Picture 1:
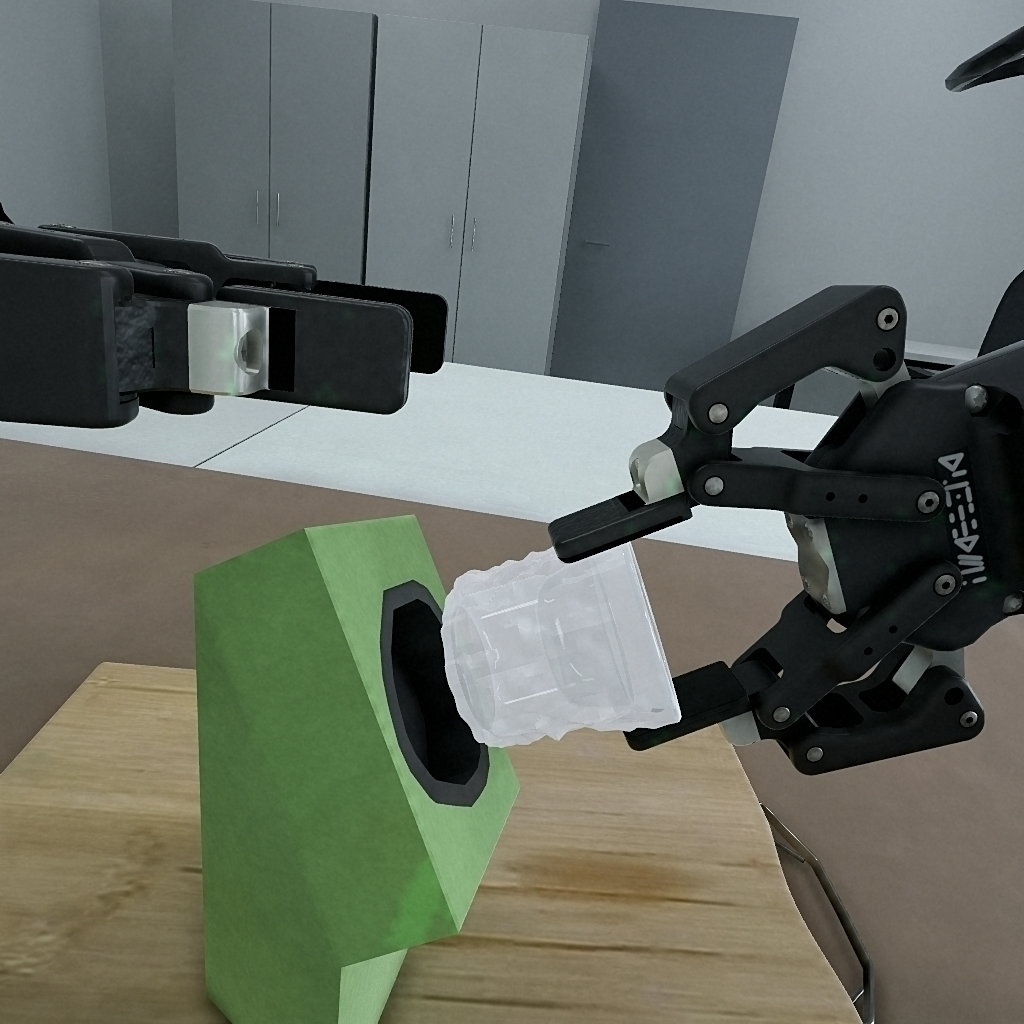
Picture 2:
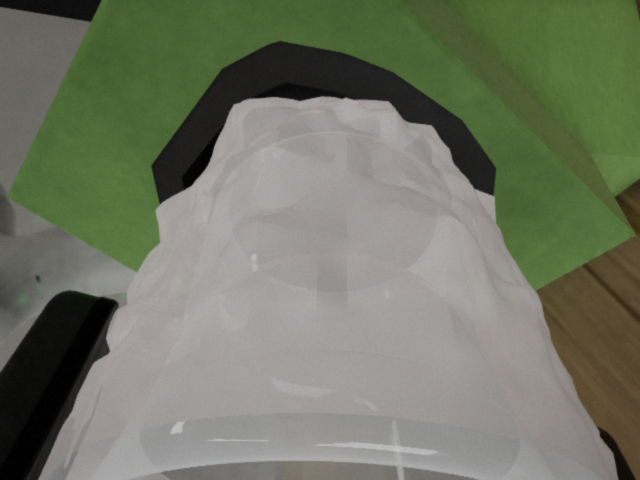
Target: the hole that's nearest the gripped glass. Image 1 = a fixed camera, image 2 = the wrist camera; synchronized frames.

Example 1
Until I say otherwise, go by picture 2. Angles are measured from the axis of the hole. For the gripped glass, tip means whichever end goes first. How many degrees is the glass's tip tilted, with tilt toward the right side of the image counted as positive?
-5°

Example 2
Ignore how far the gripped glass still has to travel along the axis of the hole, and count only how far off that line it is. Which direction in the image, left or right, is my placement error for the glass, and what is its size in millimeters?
Right, 1 mm

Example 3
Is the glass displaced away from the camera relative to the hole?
No
